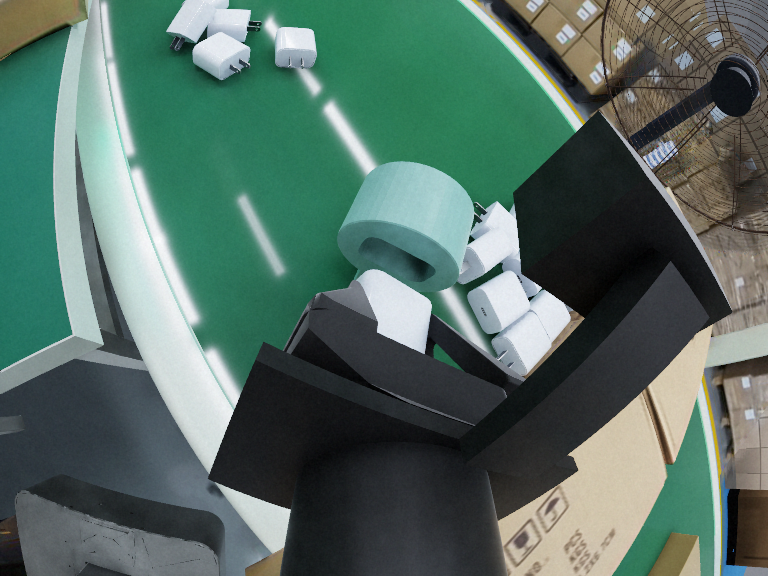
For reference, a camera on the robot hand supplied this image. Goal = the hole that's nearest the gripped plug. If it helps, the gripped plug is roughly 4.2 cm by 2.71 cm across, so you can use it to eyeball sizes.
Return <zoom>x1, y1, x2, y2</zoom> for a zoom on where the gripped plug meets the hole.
<zoom>310, 210, 500, 400</zoom>
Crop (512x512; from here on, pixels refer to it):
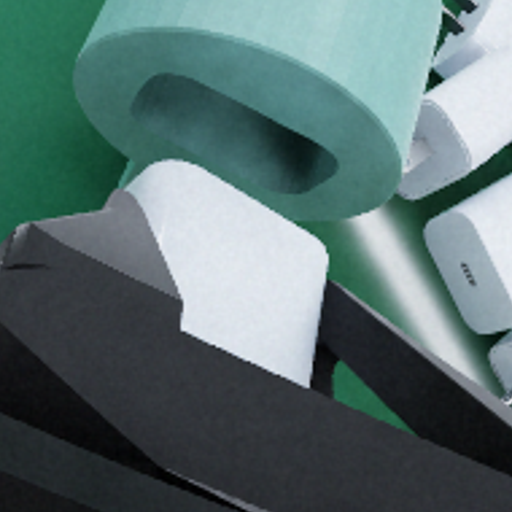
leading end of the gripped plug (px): [220, 232]
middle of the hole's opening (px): [232, 138]
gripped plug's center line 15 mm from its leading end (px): [205, 293]
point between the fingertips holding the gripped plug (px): [213, 263]
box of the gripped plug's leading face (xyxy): [113, 157, 326, 295]
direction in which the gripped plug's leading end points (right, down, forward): [0.20, -0.75, 0.63]
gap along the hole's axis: 21.5 mm
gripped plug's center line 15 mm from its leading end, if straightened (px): [195, 300]
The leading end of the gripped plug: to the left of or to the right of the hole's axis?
right
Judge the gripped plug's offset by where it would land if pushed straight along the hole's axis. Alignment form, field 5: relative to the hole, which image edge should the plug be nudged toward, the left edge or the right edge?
Left edge
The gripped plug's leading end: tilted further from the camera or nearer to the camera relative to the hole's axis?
further
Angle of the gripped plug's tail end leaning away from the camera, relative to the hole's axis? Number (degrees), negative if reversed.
-16
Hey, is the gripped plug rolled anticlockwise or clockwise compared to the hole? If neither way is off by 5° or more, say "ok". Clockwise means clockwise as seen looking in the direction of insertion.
clockwise
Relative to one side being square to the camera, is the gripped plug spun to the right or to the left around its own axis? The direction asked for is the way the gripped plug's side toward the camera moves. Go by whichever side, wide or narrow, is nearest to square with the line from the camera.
right
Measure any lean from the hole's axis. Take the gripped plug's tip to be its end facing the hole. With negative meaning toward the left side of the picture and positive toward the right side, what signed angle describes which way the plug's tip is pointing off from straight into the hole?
-5°
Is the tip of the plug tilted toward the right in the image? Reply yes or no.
no
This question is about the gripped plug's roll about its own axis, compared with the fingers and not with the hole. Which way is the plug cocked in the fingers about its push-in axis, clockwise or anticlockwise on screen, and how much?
clockwise, 5°
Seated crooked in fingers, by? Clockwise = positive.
+5°
